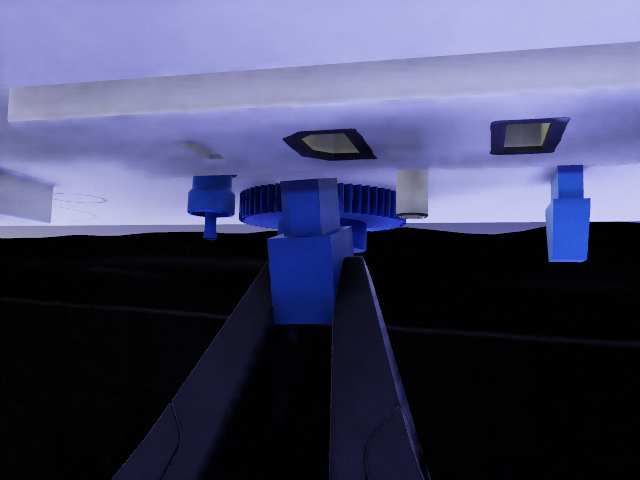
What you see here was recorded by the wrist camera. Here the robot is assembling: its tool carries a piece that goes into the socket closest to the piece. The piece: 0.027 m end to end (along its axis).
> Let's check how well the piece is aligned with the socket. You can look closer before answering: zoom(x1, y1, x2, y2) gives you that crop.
zoom(160, 70, 430, 340)
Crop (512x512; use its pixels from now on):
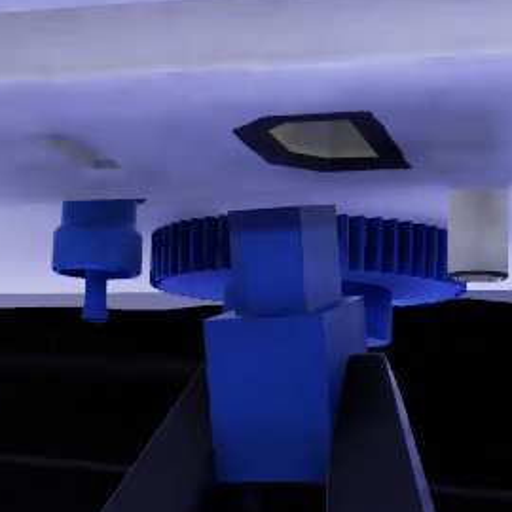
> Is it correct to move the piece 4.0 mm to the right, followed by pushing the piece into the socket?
No. Swing the piece's rear end 5.6° to the left and 10.9° toward the viewer, pivoting on its leading end. Then make that move, and slide it straight in.
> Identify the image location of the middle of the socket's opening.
(321, 145)
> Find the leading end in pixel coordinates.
(281, 207)
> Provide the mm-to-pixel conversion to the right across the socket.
9.5
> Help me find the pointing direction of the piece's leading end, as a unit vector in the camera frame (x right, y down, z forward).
[-0.07, -0.99, -0.09]
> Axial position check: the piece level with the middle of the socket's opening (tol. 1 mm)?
no
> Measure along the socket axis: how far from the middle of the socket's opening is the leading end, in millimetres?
6.7 mm
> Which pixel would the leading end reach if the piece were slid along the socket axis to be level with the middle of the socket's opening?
(283, 144)
